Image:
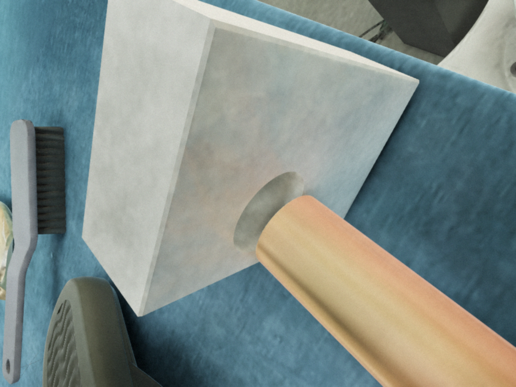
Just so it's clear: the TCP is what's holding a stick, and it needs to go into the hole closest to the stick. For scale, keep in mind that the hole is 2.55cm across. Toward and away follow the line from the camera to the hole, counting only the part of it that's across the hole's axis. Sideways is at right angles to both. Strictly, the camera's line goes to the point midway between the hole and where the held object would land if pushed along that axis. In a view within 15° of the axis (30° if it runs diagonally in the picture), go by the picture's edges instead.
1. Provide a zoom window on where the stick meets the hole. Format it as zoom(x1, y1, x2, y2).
zoom(170, 87, 470, 387)
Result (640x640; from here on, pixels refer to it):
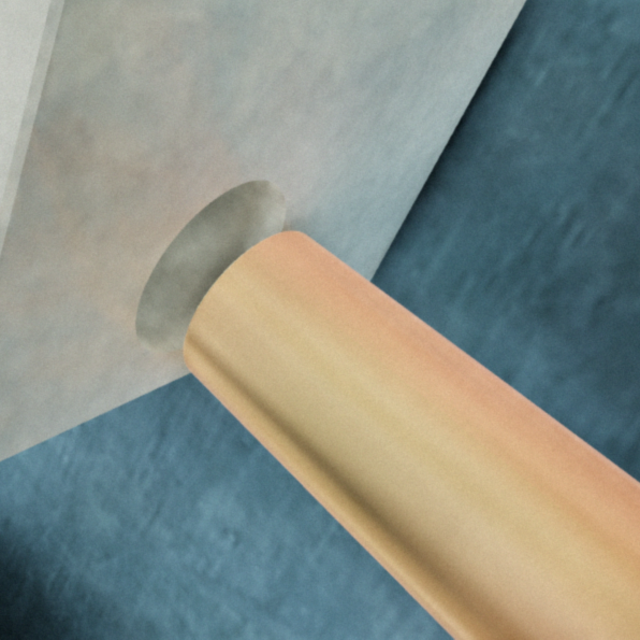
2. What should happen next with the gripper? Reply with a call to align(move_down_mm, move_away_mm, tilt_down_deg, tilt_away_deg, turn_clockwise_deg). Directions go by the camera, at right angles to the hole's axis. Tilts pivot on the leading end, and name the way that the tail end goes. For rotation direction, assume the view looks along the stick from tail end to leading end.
align(-0.6, -12.6, -1, 2, 0)
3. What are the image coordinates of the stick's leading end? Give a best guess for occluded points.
(247, 301)
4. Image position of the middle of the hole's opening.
(215, 269)
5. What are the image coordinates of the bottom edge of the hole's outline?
(149, 350)
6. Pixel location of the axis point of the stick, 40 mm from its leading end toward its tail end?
(503, 523)
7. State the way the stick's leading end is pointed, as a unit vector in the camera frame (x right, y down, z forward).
[-0.66, -0.55, 0.51]
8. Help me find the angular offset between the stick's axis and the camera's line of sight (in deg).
66.4°
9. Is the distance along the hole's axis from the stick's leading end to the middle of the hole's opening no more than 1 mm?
Yes
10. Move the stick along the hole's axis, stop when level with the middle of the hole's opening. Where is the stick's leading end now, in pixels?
(243, 298)
